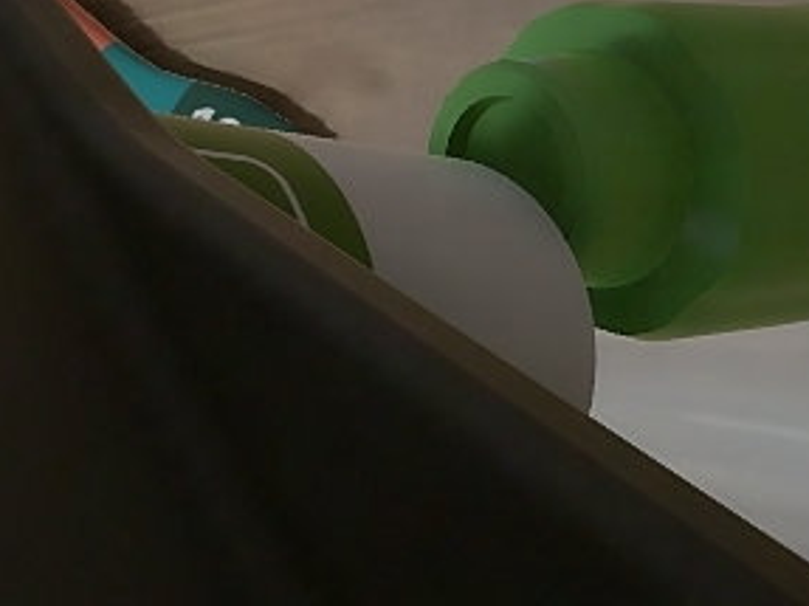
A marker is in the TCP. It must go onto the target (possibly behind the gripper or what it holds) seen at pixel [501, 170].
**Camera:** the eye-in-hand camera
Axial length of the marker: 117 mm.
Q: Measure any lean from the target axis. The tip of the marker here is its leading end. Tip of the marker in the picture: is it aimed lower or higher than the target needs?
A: lower

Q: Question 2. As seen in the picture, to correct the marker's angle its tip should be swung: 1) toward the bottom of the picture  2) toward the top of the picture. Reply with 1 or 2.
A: 2

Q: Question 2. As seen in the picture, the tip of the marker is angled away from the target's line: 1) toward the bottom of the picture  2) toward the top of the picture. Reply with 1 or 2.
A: 1

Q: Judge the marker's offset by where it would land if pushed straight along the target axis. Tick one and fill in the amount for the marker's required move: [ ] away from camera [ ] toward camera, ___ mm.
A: Toward camera, 3.3 mm

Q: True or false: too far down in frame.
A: True

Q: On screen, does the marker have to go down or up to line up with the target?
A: Up

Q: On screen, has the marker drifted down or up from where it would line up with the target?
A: Down

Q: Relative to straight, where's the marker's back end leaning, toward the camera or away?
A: It's leaning toward the camera.

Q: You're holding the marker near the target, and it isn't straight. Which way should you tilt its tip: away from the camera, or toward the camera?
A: toward
